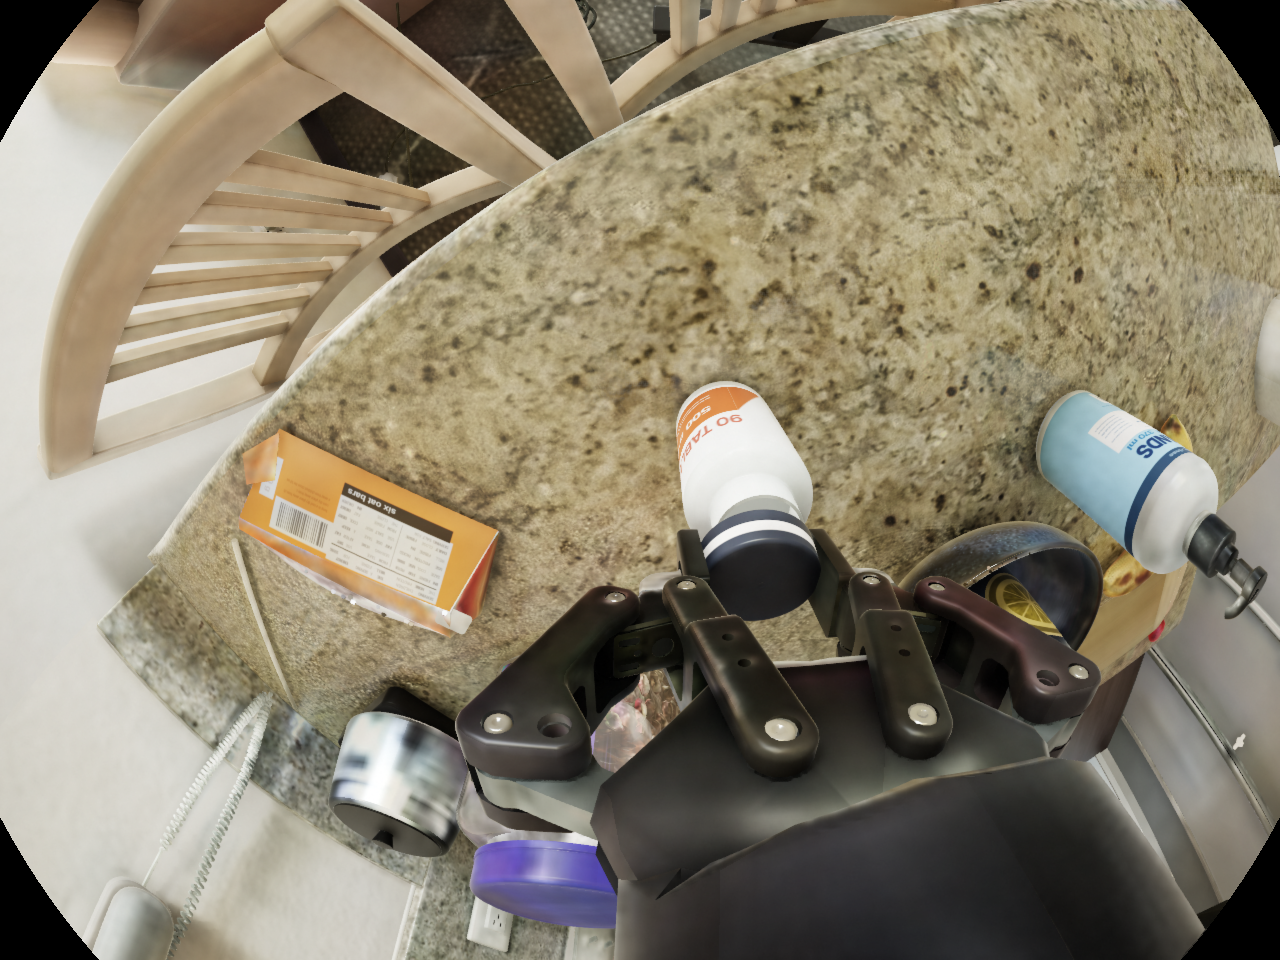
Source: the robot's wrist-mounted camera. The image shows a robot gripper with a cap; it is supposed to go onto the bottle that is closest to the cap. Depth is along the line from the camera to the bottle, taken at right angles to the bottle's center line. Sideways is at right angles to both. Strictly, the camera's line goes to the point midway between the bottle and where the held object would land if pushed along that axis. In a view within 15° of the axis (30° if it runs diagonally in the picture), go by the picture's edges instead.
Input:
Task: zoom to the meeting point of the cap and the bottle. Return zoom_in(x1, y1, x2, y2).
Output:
zoom_in(650, 460, 830, 640)
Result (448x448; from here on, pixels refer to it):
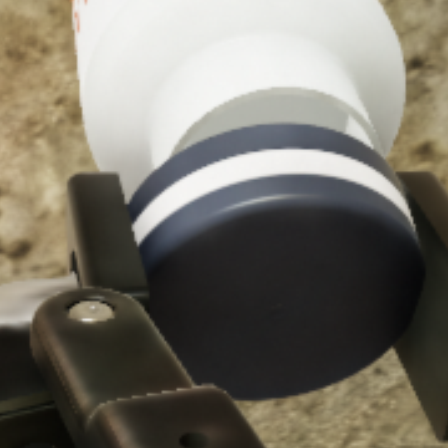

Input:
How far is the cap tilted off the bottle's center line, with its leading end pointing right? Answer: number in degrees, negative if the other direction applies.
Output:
4

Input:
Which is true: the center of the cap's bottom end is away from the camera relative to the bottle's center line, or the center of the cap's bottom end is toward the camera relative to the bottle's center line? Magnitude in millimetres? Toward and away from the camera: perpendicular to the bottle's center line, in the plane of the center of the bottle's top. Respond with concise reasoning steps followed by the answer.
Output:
Leading end at x=262, y=232, bottle at x=274, y=187
Gap along the axis ≈ 4.2 mm
Pushed straight on, it lands at x=257, y=214
Its miss has a component of 20.4 px away from the camera
Scale that way ≈ 5.87 px/mm
Offset = 20.4 / 5.87 = 3.5 mm
Answer: away, 3.5 mm

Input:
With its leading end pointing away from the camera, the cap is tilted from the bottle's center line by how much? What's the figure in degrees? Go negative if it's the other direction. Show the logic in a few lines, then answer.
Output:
If it were straight, the cap would be seen about 37° from end-on
It's seen about 47° from end-on
Its tail end leans 47 - 37 = 10° away from the camera, so its leading end points toward the camera
Answer: -10
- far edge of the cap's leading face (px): x=290, y=320
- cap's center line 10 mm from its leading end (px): x=273, y=286
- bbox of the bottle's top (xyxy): [160, 87, 384, 279]
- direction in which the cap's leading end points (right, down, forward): [0.03, -0.60, 0.80]
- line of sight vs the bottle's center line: 35°
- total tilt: 10°
